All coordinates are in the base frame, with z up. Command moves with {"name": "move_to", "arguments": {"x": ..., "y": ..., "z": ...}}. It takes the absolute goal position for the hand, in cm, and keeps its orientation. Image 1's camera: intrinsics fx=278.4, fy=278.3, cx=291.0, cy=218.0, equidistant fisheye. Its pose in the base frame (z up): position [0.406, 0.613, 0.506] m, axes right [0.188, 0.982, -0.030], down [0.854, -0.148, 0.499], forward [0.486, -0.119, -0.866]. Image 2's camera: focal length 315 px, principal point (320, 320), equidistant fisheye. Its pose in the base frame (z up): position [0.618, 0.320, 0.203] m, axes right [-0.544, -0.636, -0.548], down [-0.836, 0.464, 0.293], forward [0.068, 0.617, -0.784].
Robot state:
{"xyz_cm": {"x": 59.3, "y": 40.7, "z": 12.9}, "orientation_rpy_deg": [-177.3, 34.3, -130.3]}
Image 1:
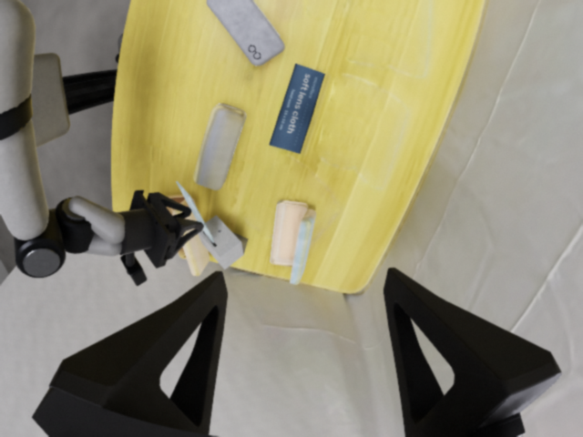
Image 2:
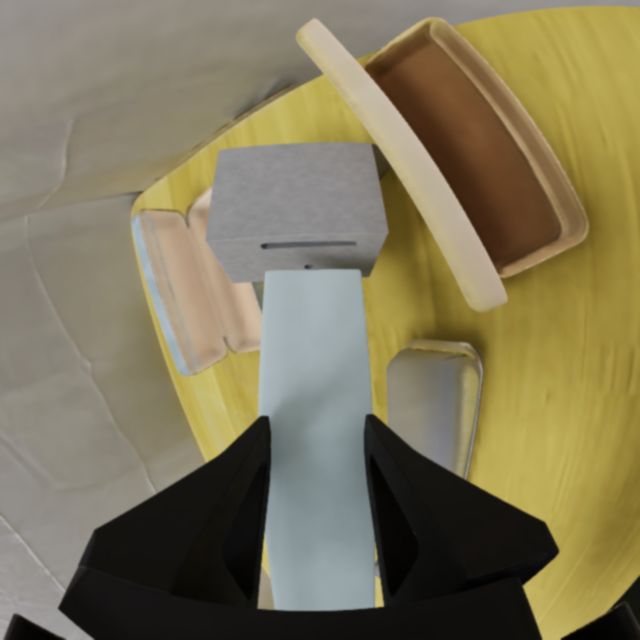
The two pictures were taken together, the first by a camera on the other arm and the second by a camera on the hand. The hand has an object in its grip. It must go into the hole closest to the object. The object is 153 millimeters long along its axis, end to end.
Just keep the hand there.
{"name": "move_to", "arguments": {"x": 59.3, "y": 40.7, "z": 12.9}}

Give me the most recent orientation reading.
[-177.3, 34.3, -130.3]
